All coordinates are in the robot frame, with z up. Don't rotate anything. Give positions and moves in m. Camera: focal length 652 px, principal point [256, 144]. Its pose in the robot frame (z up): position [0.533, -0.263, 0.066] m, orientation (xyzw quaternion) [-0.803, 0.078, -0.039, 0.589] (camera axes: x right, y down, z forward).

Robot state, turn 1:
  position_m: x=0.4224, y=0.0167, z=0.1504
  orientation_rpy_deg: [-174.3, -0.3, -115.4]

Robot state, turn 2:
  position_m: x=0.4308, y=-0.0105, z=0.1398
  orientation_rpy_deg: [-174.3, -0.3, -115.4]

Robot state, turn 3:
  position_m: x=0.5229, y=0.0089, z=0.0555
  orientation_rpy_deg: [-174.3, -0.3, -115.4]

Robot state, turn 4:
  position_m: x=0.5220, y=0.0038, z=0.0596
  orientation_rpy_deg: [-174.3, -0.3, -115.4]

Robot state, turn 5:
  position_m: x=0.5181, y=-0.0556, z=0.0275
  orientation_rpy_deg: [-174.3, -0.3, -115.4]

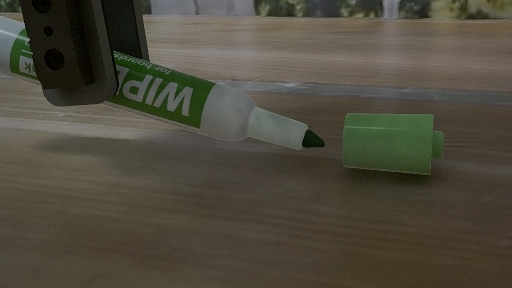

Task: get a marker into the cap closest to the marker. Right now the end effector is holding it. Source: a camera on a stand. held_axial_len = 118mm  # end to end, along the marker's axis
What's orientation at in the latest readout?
[-174.3, -0.3, -115.4]
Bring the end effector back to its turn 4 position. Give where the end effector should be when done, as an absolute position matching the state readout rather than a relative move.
x=0.5220, y=0.0038, z=0.0596
